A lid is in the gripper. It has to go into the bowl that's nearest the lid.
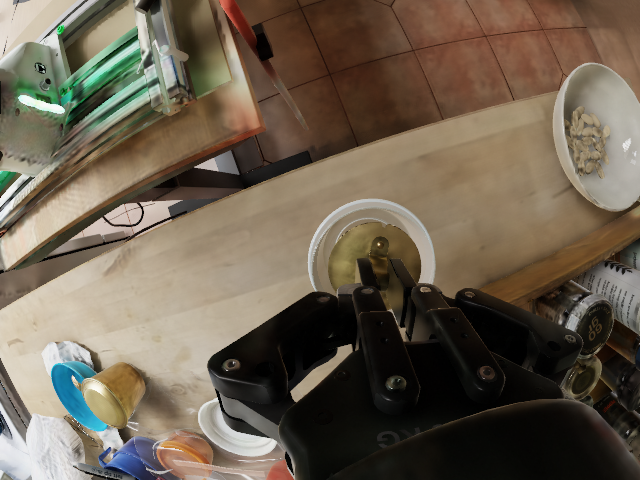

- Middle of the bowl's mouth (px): [374, 270]
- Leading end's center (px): [374, 268]
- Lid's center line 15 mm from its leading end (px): [376, 275]
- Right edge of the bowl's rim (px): [434, 270]
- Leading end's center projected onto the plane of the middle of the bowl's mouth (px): [373, 264]
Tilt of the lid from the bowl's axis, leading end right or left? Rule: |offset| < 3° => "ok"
ok
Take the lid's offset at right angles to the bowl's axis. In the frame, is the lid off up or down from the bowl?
up
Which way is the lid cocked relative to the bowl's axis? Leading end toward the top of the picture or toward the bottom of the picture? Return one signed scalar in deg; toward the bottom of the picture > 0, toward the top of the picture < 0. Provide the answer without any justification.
-1.4
